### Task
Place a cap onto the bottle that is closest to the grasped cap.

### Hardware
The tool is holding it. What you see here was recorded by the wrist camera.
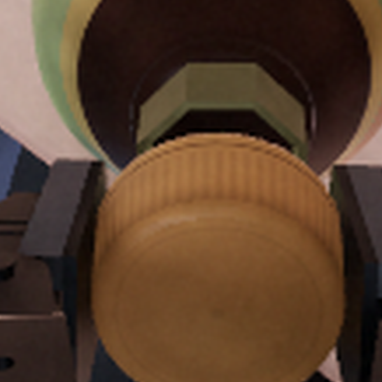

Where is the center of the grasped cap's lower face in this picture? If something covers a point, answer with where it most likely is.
[218, 234]
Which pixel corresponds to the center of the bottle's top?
[221, 177]
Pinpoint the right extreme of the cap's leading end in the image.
[341, 237]
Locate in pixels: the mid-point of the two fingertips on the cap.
[216, 247]
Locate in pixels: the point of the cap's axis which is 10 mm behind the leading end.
[217, 281]
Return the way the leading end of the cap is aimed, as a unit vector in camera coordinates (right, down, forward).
[0.04, -0.43, 0.90]
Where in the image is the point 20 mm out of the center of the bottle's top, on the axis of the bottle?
[220, 252]
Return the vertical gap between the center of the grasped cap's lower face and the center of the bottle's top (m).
0.0208
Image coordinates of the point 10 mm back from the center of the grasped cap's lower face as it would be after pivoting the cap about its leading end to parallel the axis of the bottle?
[217, 277]
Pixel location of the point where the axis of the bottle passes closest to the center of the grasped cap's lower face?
[220, 255]
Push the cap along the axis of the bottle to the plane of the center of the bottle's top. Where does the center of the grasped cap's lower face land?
[219, 158]
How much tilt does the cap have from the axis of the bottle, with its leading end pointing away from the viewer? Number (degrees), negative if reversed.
-3
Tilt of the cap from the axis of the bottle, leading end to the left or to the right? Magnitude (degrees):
0 degrees
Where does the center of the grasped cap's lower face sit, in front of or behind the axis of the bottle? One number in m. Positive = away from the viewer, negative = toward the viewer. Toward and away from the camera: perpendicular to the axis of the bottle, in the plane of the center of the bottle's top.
-0.0031
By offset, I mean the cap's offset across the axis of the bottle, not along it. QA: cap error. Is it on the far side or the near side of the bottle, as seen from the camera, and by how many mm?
Near side, 3.1 mm
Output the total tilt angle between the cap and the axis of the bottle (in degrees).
3
